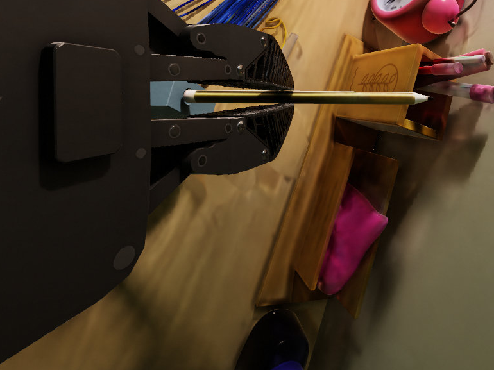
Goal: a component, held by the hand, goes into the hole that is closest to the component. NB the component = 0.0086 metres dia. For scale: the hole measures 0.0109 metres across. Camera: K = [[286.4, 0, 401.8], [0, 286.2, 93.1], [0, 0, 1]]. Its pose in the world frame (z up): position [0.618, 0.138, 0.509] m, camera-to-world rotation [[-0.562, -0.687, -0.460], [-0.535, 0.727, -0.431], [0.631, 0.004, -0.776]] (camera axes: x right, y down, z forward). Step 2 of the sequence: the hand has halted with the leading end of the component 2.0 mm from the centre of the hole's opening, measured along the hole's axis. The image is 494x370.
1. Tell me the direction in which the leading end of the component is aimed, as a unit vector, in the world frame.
[0.62, 0.57, -0.53]

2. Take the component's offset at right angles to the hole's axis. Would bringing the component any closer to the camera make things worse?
Yes

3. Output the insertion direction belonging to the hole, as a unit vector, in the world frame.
[0.61, 0.57, -0.55]

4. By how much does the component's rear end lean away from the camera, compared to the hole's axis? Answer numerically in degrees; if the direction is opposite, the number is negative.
1

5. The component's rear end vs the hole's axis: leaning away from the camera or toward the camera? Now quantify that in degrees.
Away, 1 degree
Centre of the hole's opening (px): [188, 96]
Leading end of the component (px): [186, 96]
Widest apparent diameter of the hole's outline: 16 px
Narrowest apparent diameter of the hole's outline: 10 px
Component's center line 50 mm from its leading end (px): [267, 97]
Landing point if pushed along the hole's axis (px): [183, 96]
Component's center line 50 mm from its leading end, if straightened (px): [267, 97]
